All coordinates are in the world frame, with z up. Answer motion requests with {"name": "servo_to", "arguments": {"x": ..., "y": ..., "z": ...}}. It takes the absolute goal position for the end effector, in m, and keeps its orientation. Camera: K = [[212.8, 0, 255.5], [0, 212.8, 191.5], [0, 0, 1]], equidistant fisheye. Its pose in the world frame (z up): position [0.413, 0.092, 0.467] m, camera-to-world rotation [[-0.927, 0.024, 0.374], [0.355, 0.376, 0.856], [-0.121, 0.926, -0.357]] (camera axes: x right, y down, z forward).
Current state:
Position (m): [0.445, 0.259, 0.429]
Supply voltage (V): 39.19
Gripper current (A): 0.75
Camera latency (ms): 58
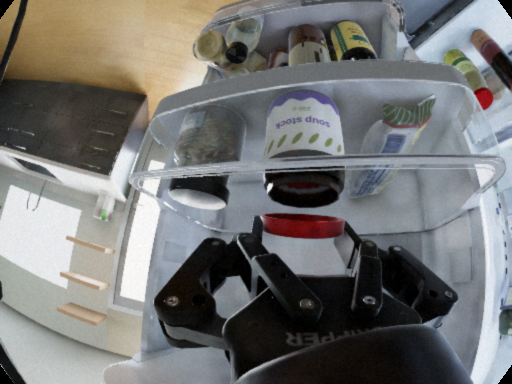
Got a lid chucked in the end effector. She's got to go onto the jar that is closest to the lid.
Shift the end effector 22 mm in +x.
{"name": "servo_to", "arguments": {"x": 0.467, "y": 0.259, "z": 0.429}}
